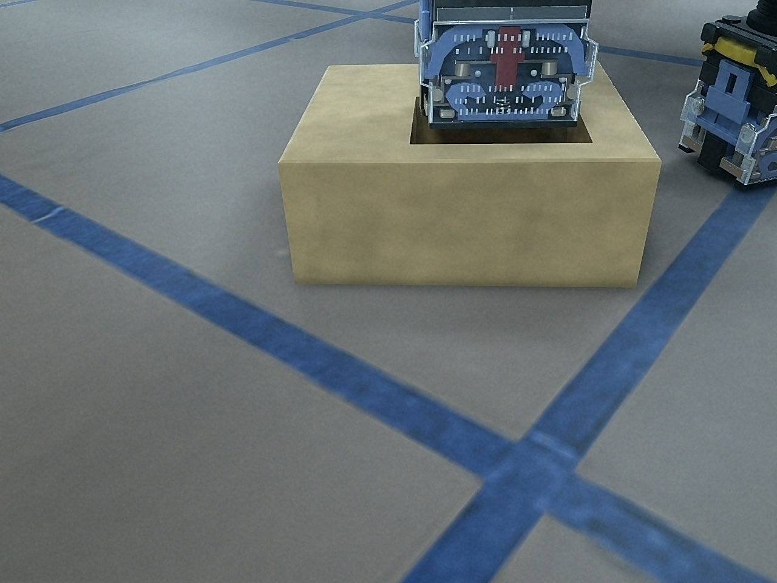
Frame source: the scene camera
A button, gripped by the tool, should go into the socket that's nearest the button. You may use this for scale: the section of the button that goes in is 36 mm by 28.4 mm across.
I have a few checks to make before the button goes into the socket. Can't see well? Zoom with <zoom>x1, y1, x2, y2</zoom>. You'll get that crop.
<zoom>250, 0, 640, 390</zoom>
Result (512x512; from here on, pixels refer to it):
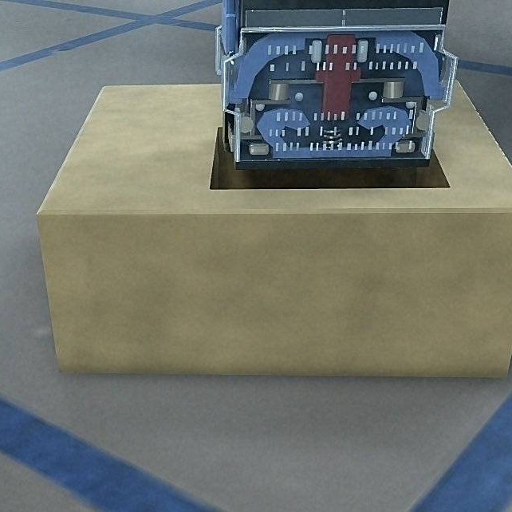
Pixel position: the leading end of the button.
(319, 144)
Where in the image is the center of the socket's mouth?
(323, 154)
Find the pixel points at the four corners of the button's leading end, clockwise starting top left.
(219, 123), (399, 120), (436, 167), (227, 171)
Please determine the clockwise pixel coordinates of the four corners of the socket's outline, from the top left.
(217, 127), (422, 124), (450, 188), (209, 189)
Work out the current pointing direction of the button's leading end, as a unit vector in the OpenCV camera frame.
[0.01, 0.85, 0.53]
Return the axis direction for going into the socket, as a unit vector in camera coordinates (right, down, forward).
[0.04, 0.82, 0.57]
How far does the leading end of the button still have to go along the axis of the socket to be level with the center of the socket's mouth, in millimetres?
2.0 mm
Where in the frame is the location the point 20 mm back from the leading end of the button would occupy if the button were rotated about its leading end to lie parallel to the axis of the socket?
(326, 24)
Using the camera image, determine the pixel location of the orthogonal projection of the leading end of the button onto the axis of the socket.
(324, 143)
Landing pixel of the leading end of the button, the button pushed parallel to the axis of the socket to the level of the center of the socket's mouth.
(319, 154)
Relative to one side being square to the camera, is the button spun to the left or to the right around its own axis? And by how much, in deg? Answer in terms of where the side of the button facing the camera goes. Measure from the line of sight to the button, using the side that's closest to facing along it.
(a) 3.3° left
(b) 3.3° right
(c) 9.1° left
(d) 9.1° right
d
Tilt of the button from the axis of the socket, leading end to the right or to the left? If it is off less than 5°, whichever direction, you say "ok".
ok
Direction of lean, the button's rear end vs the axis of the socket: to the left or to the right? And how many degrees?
Right, 1.0°
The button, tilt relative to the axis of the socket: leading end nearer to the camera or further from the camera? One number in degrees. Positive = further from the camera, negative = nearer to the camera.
-3.0
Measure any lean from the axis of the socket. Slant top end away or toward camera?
toward
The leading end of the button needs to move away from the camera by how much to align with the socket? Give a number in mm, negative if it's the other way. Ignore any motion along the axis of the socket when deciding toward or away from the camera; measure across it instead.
0.1
